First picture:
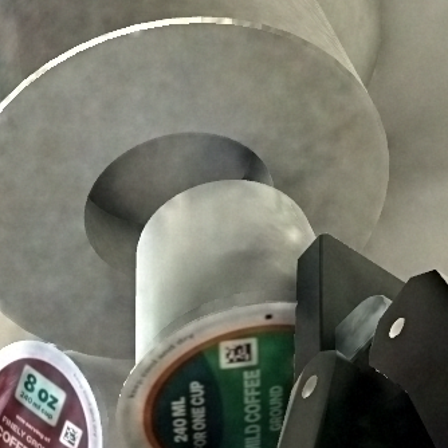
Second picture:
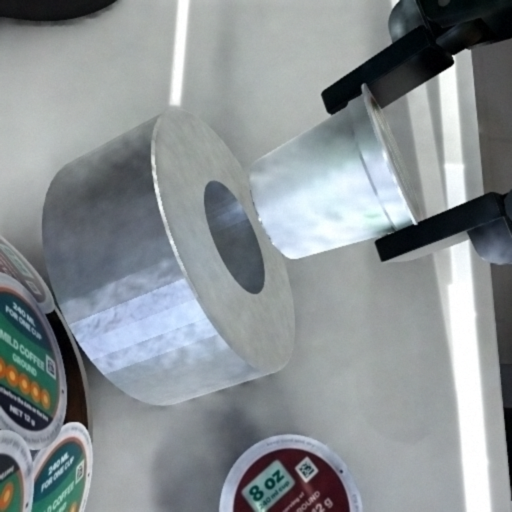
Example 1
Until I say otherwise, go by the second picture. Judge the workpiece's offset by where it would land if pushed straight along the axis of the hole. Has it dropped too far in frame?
No

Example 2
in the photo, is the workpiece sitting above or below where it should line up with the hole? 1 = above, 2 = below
1

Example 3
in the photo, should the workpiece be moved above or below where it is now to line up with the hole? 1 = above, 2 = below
2

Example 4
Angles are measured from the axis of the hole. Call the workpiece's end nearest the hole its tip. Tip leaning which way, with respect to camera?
Away from the camera.

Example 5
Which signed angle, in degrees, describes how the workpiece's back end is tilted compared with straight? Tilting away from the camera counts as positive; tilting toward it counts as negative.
-4°

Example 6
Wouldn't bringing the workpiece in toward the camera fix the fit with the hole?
Yes

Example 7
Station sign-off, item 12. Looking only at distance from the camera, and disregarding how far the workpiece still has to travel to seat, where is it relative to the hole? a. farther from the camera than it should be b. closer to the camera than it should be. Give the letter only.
a

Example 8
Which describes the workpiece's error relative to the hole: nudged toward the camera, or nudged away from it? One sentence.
It's nudged away from the camera.
